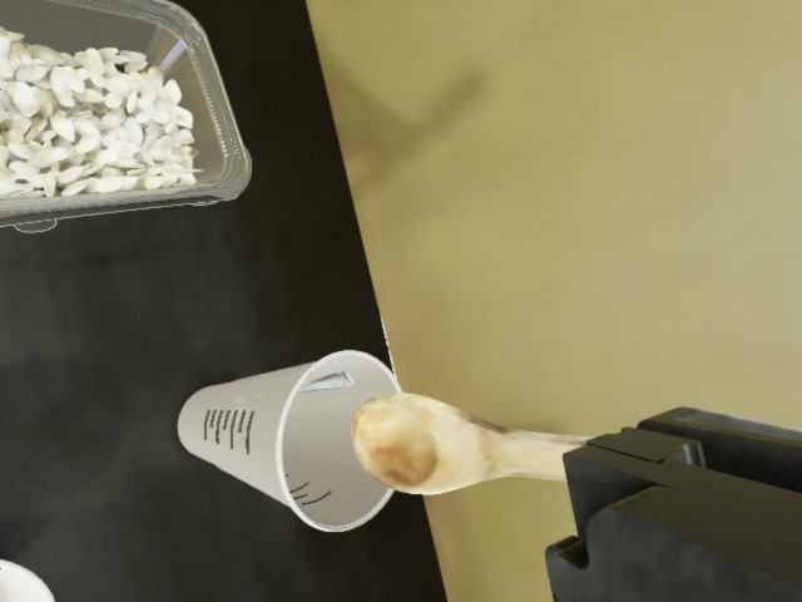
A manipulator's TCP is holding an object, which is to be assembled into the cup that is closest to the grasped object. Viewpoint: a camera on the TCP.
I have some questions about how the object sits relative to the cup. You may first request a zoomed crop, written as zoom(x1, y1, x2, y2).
zoom(90, 132, 560, 602)
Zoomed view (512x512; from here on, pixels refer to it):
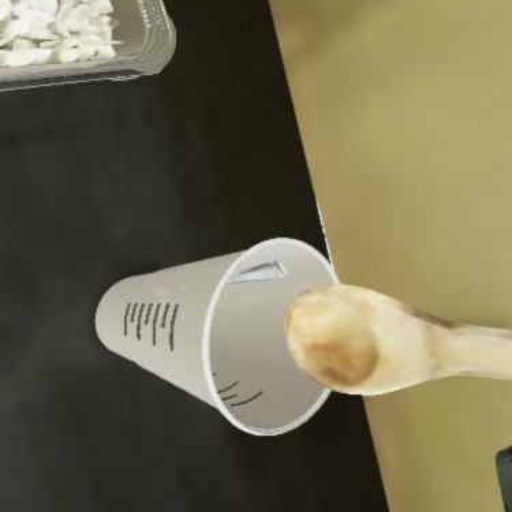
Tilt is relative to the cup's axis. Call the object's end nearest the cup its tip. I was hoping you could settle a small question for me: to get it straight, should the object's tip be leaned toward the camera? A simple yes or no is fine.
Yes
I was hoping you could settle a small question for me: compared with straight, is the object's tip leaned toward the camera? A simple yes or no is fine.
No
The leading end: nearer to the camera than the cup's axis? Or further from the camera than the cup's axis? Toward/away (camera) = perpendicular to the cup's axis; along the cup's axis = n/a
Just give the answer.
nearer
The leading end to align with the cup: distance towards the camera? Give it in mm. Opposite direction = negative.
-7.6
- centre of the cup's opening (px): [286, 331]
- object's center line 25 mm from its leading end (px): [320, 338]
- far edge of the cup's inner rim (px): [344, 339]
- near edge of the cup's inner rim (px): [210, 322]
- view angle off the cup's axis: 42 degrees
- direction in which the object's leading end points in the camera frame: [-0.63, 0.17, 0.76]
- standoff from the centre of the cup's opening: 11.2 mm
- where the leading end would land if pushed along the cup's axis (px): [275, 333]
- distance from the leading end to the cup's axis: 7.7 mm
